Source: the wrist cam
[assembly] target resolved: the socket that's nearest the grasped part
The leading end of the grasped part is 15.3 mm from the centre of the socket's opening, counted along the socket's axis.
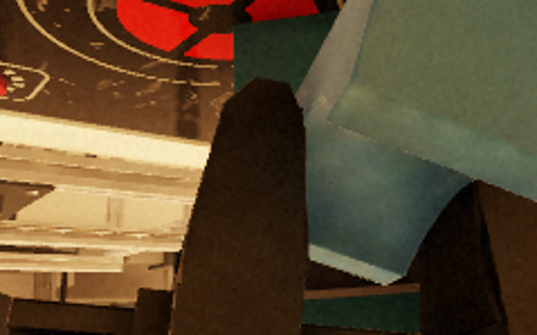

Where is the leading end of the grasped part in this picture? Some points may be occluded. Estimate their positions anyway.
(334, 197)
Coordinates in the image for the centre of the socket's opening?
(344, 211)
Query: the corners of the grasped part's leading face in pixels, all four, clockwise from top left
(284, 113), (413, 161), (386, 286), (244, 238)
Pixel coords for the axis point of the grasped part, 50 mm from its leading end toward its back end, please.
(448, 78)
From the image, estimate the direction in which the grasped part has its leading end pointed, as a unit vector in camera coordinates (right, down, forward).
[-0.28, 0.35, 0.89]
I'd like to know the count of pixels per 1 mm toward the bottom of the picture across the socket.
4.5
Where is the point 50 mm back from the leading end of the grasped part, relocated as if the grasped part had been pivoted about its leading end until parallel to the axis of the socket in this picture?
(276, 122)
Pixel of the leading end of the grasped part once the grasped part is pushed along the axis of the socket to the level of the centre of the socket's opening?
(344, 210)
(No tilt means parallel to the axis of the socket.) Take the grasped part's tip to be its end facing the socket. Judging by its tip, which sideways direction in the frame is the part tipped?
Left
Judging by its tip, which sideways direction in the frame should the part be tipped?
Right
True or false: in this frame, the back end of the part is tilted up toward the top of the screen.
True
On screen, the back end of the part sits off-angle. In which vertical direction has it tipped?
Up
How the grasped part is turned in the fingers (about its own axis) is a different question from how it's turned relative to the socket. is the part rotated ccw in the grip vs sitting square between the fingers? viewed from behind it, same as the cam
no
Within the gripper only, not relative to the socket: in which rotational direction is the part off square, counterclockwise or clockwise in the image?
Clockwise
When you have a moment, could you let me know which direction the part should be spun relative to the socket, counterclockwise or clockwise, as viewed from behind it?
Counterclockwise
